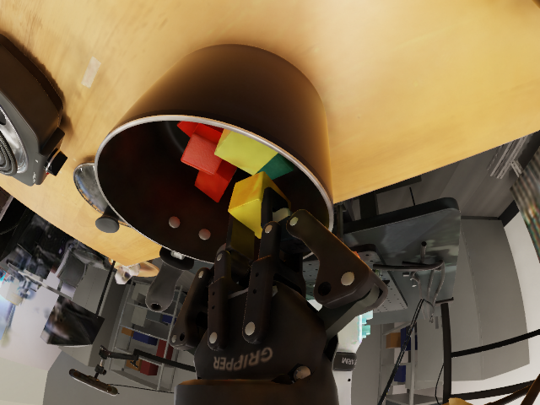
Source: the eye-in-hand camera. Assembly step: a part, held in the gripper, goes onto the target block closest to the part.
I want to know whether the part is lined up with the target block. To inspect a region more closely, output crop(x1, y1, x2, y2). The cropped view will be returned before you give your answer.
crop(200, 120, 330, 250)
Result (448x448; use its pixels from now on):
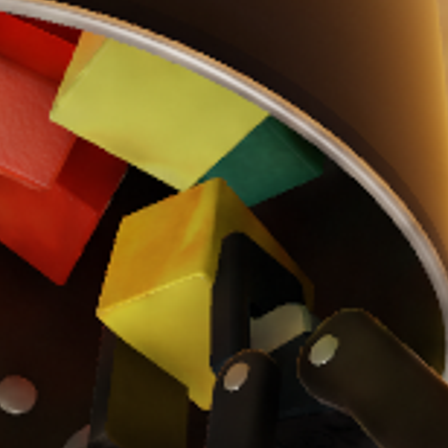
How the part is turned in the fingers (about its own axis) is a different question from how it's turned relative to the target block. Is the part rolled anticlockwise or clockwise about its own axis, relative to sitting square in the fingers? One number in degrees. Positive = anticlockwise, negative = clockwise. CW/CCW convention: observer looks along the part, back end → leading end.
-7
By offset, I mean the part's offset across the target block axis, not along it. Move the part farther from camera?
No
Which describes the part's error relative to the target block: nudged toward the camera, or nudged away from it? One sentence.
It's nudged away from the camera.
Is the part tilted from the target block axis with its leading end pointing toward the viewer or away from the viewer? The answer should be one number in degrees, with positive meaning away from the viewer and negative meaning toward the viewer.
6
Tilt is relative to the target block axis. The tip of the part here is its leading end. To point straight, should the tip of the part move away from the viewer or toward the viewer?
toward
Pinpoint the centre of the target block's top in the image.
(237, 160)
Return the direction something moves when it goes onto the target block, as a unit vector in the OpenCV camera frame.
[0.13, -0.80, 0.58]
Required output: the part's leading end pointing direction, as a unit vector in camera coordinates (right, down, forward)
[0.10, -0.74, 0.66]
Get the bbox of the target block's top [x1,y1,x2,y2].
[149, 94, 325, 217]
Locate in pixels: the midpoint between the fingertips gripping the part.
(199, 299)
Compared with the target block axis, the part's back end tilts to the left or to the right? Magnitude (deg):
right, 1 degree
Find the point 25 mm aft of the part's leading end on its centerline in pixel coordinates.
(206, 336)
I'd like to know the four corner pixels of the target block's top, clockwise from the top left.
(149, 146), (245, 94), (325, 176), (229, 217)
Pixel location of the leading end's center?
(220, 251)
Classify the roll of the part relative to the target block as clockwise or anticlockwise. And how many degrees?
clockwise, 5 degrees
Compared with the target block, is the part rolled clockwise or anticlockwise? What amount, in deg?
clockwise, 5 degrees
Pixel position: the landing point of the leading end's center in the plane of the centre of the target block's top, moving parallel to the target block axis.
(235, 167)
